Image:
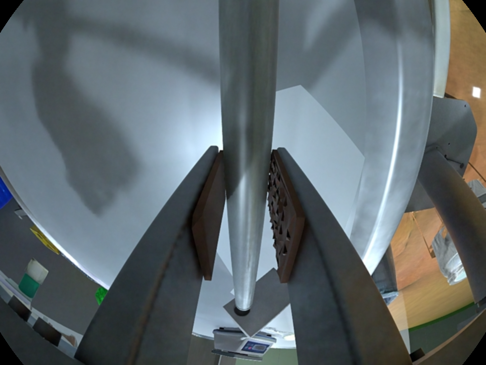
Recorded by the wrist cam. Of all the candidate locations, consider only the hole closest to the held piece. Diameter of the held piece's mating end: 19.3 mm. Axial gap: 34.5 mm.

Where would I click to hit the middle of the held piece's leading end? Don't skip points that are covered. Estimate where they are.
[243, 303]

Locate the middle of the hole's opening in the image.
[241, 308]

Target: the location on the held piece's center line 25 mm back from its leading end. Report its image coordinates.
[244, 296]

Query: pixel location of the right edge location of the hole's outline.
[250, 308]

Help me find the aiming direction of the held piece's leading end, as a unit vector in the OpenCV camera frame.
[0.00, 0.79, 0.61]

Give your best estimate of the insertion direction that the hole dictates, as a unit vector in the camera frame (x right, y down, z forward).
[-0.01, 0.77, 0.63]

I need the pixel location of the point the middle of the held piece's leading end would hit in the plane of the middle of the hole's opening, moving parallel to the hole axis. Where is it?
[243, 309]

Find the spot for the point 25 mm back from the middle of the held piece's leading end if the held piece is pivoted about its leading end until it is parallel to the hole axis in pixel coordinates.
[244, 297]

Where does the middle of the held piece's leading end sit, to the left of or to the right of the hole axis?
right

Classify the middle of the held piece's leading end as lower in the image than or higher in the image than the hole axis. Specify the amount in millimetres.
2 mm lower

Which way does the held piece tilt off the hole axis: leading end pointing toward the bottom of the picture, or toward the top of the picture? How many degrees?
1.5 deg down

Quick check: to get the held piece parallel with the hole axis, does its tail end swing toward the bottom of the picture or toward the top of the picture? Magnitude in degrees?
1.5 deg down
